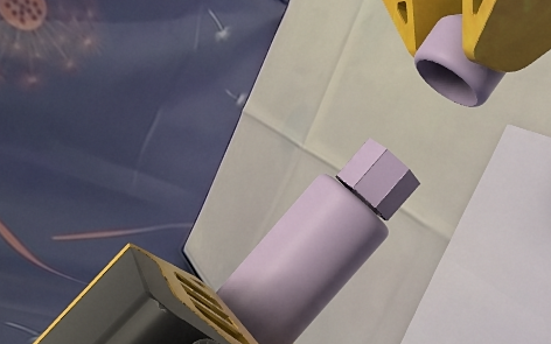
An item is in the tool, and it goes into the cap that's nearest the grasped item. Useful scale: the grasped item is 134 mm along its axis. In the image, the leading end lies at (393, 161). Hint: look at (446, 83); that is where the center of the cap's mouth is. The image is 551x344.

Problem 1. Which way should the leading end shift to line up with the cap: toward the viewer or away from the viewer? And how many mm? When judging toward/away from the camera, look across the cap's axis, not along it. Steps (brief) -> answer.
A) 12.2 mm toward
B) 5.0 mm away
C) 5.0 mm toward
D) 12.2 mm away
Leading end at (393, 161), cap at (446, 83)
Gap along the axis ≈ 26.2 mm
Pushed straight in, it lands at (458, 69)
Its miss has a component of 18.4 px toward the viewer
Scale that way ≈ 1.51 px/mm
Offset = 18.4 / 1.51 = 12.2 mm
Final answer: D

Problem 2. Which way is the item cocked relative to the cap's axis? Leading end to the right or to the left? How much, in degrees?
right, 6°
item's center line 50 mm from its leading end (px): (252, 321)
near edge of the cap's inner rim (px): (454, 72)
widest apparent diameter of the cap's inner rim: 72 px
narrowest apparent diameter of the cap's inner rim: 25 px
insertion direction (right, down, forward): [0.58, -0.82, -0.02]
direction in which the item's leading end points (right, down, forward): [0.66, -0.75, -0.04]
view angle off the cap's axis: 71°
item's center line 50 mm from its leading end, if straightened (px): (269, 336)
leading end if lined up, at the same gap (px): (386, 168)
